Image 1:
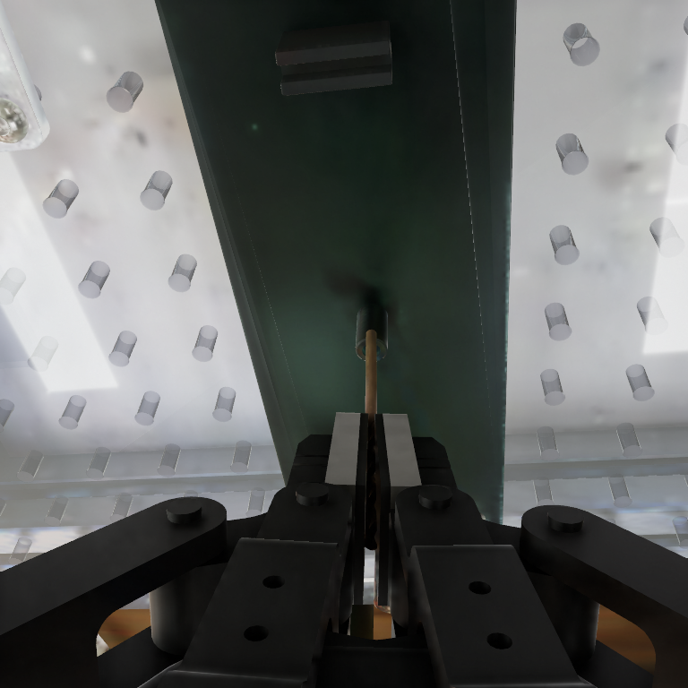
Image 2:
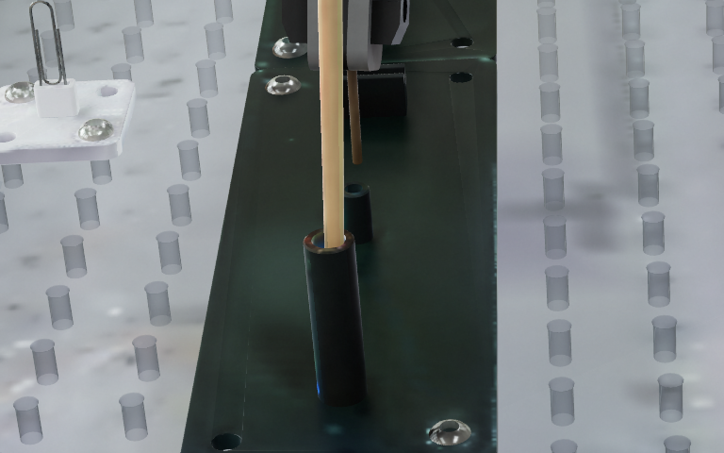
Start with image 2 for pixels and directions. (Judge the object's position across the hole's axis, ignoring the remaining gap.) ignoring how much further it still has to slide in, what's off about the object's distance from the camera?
it's too far
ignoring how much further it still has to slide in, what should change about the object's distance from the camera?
make it closer
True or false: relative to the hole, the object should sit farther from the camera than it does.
False
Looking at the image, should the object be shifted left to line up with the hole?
Yes
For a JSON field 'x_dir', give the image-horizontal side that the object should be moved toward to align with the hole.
left
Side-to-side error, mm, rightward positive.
1.5 mm
